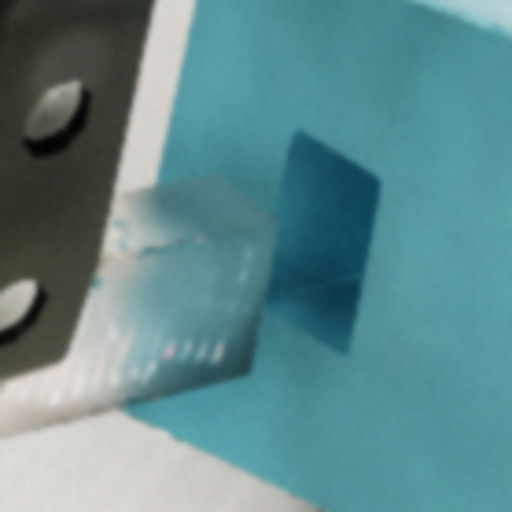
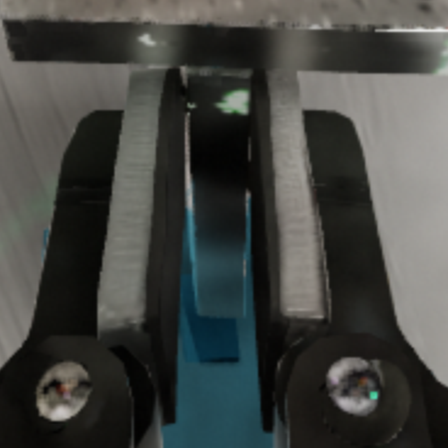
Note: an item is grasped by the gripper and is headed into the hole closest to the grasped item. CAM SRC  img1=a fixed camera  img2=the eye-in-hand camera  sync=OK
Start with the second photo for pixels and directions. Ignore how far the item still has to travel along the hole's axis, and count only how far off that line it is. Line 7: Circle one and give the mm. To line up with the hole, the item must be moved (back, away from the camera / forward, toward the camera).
Forward, toward the camera, 2.3 mm

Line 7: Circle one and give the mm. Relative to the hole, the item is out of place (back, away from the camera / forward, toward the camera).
Back, away from the camera, 2.3 mm

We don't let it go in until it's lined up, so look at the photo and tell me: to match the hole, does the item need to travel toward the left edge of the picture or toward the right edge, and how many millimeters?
Toward the left edge, 3.1 mm

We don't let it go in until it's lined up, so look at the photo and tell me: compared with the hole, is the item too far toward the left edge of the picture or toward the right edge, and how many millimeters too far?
Toward the right edge, 3.1 mm

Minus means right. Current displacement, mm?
-3.1 mm

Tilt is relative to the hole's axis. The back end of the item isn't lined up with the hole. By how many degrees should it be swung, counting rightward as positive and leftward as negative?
-6°
